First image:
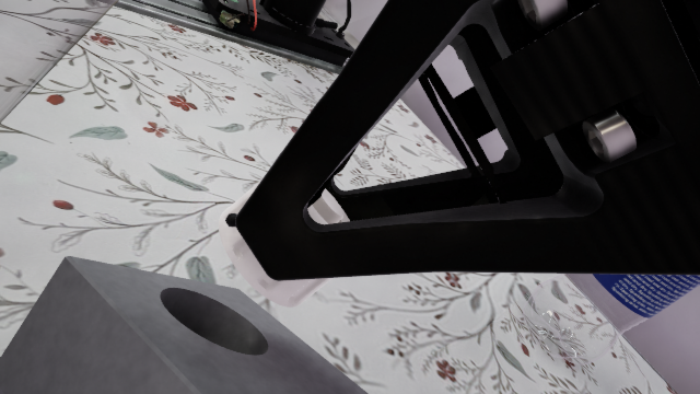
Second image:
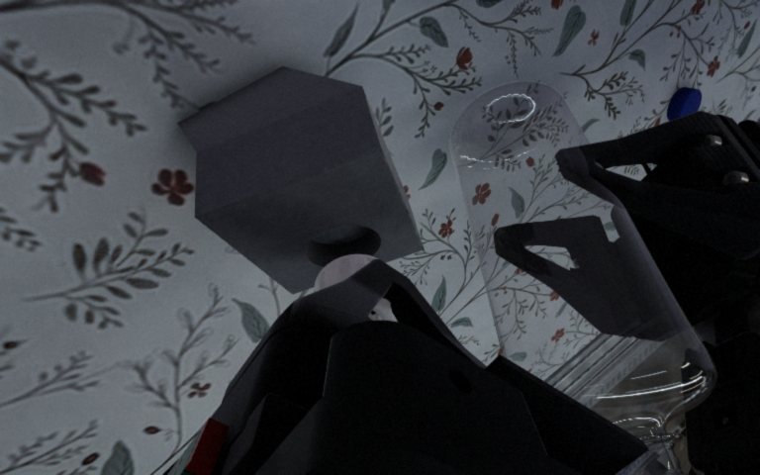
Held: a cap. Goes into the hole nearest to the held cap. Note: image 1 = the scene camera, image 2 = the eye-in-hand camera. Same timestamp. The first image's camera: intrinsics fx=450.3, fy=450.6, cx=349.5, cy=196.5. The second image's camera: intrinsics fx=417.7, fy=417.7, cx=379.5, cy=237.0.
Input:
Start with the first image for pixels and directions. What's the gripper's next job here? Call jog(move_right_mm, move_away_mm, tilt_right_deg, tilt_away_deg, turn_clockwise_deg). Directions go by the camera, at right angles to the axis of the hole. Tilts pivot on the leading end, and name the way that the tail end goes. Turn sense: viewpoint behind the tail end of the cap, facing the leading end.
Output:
jog(-1.9, 4.0, -18, 19, 0)
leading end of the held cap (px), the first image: (264, 256)
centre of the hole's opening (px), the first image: (216, 319)
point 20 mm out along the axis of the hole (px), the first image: (259, 248)
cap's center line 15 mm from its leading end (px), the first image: (311, 217)
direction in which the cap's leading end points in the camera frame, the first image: [-0.76, 0.62, 0.21]
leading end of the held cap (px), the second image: (355, 287)
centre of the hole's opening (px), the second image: (343, 248)
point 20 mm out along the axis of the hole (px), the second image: (353, 295)
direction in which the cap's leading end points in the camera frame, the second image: [-0.15, -0.52, 0.84]
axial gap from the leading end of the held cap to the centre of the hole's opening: 19.5 mm
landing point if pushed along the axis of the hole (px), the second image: (345, 241)
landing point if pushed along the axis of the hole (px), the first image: (220, 328)

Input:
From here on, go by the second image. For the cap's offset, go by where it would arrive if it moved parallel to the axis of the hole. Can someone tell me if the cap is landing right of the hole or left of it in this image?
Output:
It's landing right of it.

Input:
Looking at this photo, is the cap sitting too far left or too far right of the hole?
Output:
It's sitting too far right.
